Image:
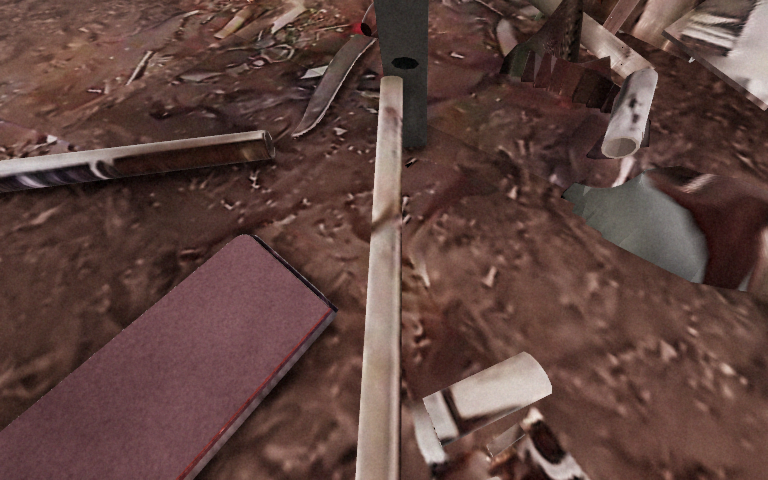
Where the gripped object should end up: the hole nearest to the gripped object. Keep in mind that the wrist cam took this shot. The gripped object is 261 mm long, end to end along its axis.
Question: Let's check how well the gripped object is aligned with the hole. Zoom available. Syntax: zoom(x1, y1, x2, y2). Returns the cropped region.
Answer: zoom(340, 50, 440, 150)
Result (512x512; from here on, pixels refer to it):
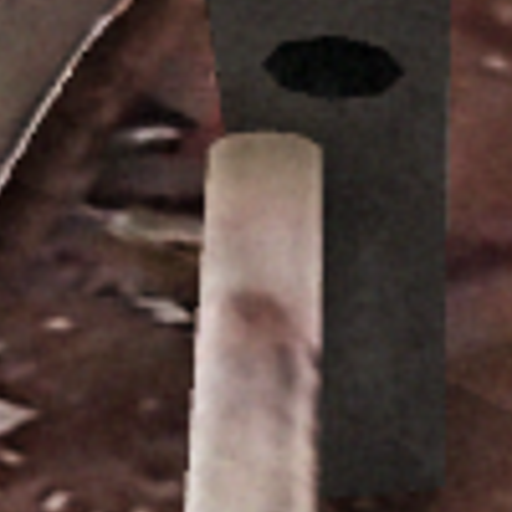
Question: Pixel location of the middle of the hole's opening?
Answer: [332, 68]
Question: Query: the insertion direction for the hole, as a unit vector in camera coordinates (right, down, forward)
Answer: [0.03, -0.90, 0.44]
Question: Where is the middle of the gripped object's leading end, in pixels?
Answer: [264, 148]
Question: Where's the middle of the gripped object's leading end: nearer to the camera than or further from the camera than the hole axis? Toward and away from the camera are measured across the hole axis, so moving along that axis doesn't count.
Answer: further
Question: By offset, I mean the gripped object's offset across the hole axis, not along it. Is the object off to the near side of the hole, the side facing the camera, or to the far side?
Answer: far
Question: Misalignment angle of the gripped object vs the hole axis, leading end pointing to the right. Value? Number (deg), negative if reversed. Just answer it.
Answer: 0
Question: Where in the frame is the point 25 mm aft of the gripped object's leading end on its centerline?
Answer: [260, 280]
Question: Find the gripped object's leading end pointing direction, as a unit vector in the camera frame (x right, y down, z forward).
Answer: [0.03, -0.90, 0.44]
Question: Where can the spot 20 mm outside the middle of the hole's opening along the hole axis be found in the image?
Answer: [334, 172]
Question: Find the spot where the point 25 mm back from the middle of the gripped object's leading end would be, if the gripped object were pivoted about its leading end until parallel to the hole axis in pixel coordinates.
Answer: [261, 279]
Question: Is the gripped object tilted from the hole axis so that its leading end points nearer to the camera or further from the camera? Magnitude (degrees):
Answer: 0°
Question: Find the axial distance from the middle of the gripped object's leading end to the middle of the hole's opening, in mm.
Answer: 1.1
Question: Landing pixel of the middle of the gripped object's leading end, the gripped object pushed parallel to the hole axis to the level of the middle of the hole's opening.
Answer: [264, 142]
